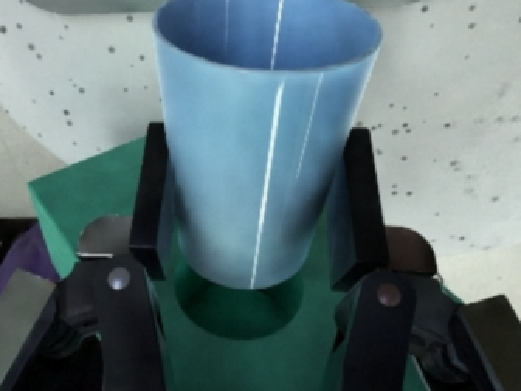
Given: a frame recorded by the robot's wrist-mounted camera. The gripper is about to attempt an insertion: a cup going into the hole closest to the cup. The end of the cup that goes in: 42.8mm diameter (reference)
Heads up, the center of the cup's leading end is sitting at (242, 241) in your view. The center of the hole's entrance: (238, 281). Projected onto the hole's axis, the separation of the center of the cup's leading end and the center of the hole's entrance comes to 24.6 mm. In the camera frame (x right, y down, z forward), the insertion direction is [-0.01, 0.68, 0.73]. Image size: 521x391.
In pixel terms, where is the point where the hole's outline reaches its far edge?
(244, 233)
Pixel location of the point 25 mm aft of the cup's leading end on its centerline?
(249, 174)
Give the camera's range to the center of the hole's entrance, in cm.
17.4 cm
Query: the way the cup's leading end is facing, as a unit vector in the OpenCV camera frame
[-0.01, 0.75, 0.67]
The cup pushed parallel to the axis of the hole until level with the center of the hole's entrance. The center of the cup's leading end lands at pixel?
(237, 289)
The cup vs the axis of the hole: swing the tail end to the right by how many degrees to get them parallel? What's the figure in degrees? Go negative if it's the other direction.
1
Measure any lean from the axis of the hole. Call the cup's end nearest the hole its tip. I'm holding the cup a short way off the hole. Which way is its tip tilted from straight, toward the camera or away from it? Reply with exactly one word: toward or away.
toward
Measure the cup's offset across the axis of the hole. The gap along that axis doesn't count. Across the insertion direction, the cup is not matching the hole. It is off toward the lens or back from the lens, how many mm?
Toward the lens, 3.1 mm.
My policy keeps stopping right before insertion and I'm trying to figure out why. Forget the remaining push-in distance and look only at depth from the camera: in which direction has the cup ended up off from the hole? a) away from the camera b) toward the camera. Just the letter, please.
b
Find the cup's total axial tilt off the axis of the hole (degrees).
5
